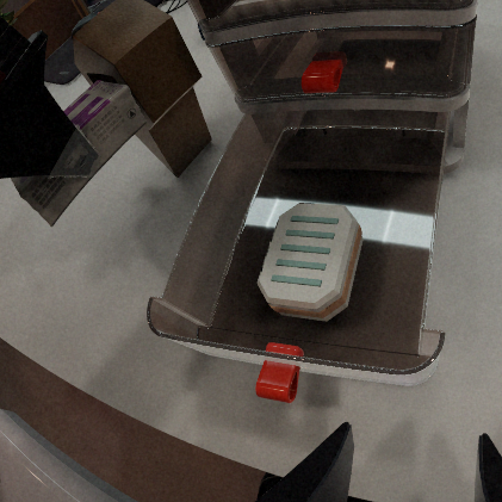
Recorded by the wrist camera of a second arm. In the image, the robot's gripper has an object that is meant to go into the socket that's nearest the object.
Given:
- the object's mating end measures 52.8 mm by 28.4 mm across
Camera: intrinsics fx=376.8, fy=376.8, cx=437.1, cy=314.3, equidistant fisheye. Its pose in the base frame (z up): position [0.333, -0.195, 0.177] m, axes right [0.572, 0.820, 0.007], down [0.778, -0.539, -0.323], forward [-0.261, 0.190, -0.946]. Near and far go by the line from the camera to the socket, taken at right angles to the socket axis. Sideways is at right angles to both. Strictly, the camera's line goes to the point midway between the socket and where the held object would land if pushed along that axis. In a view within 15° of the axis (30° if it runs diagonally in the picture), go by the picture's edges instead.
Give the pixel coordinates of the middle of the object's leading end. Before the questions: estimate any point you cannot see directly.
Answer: x=121, y=98
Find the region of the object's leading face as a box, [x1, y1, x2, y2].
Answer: [97, 78, 149, 121]
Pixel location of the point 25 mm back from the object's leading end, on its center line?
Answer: x=89, y=128
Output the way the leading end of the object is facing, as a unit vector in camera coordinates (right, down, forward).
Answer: [0.47, -0.80, 0.38]
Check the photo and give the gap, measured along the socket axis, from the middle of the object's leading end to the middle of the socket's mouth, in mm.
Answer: 1.5
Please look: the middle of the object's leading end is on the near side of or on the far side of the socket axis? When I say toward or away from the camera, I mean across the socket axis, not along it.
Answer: Near side
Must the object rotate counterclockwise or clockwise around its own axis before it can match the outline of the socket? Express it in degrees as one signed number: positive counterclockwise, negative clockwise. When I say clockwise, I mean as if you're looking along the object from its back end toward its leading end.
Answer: 0.2
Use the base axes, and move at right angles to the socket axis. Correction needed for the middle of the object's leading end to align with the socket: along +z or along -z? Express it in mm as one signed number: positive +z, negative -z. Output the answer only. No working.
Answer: 3.4
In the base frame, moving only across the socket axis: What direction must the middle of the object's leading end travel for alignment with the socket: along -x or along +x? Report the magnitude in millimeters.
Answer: Hard to tell from this view: probably between 24.0 mm -x and 13.0 mm -x. A closer look or another angle would help.
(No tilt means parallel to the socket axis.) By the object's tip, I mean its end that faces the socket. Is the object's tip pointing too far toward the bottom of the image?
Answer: Yes
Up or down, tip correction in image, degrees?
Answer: Up 5.2°
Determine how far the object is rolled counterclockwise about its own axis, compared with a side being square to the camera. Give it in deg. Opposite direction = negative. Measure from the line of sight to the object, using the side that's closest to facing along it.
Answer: -19.9
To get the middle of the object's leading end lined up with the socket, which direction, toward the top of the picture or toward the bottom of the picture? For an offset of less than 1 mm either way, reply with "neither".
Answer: Up
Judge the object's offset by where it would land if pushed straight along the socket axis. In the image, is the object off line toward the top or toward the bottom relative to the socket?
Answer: Toward the bottom
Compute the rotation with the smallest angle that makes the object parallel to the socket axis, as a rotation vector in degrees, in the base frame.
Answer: [5, 3, 0]
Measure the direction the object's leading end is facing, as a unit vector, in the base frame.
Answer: [-0.45, 0.89, -0.10]
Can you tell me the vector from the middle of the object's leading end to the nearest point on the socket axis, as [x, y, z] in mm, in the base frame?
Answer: [-17.2, -8.6, 3.4]
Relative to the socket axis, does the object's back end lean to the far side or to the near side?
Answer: Near side
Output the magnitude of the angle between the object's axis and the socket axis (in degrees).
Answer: 5.6
